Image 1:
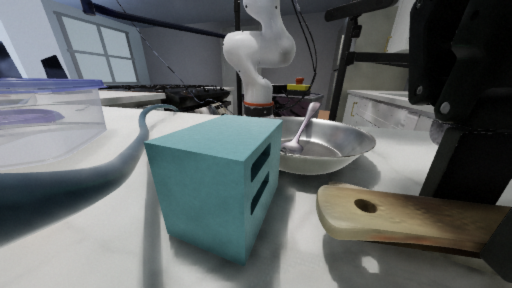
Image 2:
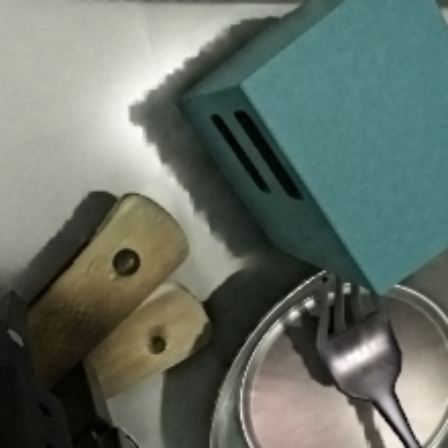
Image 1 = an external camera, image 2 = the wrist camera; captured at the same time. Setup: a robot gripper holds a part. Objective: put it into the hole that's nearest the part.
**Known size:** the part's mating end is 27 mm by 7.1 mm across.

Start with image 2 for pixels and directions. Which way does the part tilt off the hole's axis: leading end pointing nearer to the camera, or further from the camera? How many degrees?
0°

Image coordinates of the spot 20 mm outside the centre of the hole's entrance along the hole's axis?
(184, 198)

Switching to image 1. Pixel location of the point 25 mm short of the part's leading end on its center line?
(379, 215)

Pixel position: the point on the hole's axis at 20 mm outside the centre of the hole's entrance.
(303, 200)

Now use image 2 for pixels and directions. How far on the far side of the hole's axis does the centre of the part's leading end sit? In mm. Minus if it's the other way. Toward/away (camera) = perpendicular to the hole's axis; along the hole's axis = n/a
2.7

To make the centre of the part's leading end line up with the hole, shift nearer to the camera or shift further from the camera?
Nearer

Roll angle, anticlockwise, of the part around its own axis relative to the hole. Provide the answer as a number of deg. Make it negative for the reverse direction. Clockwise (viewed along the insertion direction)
0

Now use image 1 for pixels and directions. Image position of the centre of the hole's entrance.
(261, 190)

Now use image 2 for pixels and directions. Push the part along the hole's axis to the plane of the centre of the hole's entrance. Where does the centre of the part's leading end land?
(239, 157)

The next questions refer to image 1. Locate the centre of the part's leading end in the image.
(316, 206)

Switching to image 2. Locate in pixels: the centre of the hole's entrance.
(240, 154)

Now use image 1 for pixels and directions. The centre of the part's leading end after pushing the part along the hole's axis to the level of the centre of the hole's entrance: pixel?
(261, 192)

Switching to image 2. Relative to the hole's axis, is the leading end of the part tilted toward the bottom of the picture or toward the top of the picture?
Up

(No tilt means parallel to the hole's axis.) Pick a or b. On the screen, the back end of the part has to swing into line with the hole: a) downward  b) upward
b

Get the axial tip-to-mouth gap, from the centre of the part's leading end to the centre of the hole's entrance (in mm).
26.0 mm

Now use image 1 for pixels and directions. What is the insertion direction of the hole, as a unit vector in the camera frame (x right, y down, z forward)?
[-0.94, -0.14, 0.32]

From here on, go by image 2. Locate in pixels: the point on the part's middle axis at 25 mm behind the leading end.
(109, 272)

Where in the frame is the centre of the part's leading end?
(168, 212)
